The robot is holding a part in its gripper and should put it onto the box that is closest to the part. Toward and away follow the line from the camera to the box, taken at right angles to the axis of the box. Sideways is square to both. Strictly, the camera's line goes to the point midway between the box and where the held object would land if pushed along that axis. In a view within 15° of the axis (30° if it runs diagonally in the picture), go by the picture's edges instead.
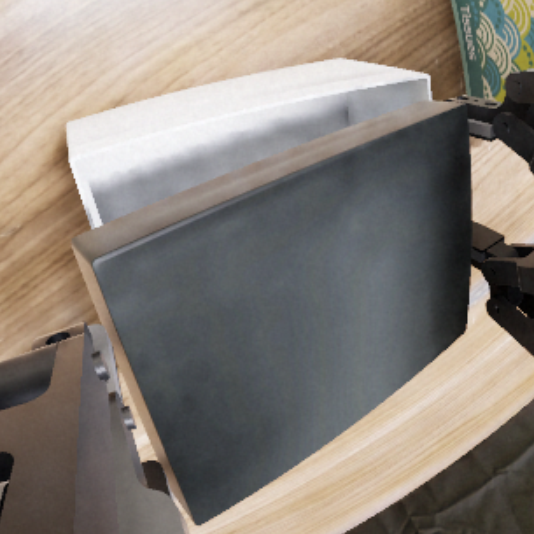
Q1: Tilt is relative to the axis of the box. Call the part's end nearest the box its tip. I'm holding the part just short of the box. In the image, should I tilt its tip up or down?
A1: Up

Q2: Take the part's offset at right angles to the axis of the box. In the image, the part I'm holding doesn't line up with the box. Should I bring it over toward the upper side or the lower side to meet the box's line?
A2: upper

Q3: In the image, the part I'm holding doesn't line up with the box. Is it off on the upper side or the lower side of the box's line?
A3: lower

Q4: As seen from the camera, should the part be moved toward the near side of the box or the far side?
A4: near

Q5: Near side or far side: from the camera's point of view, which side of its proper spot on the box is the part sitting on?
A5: Far side

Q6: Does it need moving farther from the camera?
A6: No.

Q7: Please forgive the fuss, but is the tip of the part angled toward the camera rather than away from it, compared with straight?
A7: Yes

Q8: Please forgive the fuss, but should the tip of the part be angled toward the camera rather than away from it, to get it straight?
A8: No

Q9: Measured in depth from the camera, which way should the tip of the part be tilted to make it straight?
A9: Away from the camera
